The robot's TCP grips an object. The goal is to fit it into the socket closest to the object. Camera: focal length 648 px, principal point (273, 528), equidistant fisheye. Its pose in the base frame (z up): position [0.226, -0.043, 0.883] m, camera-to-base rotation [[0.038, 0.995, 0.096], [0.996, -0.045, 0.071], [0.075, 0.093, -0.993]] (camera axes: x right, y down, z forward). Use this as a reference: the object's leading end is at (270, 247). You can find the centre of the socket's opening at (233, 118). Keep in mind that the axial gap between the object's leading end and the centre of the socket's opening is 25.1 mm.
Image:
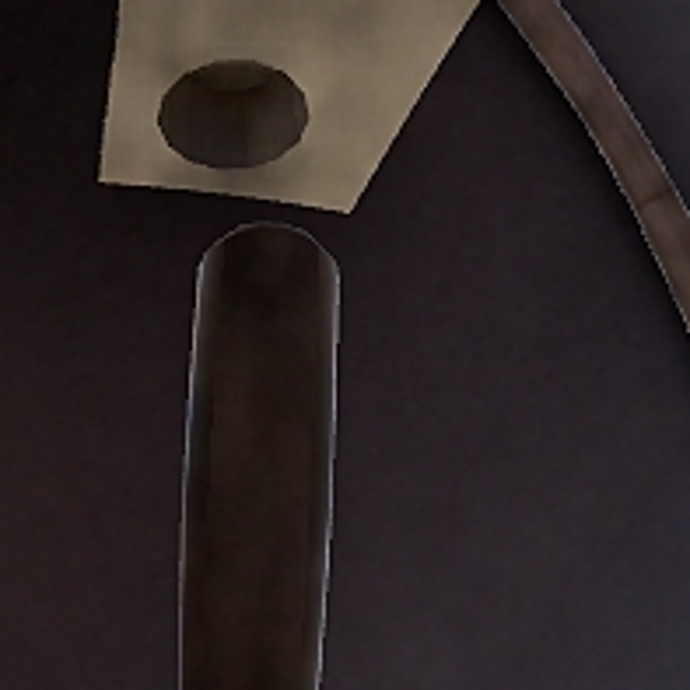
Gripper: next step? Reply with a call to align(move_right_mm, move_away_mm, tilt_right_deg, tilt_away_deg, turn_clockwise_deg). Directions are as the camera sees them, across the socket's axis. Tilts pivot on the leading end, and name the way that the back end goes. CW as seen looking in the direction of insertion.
align(-6.0, -16.0, 6, -8, 0)
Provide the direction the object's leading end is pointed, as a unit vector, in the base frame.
[-0.97, 0.10, -0.21]
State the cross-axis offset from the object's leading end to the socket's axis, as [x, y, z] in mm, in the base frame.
[-5.3, -7.2, 14.5]
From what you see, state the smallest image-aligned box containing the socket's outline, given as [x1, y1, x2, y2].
[157, 60, 309, 169]
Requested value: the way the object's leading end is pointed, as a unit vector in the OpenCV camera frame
[0.04, -0.99, 0.12]
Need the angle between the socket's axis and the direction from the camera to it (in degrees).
39.1°
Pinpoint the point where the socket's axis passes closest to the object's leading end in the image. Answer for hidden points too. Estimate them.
(237, 198)
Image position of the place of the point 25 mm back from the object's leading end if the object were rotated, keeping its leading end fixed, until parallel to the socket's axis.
(277, 346)
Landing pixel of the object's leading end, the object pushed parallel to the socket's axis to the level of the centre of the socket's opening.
(263, 167)
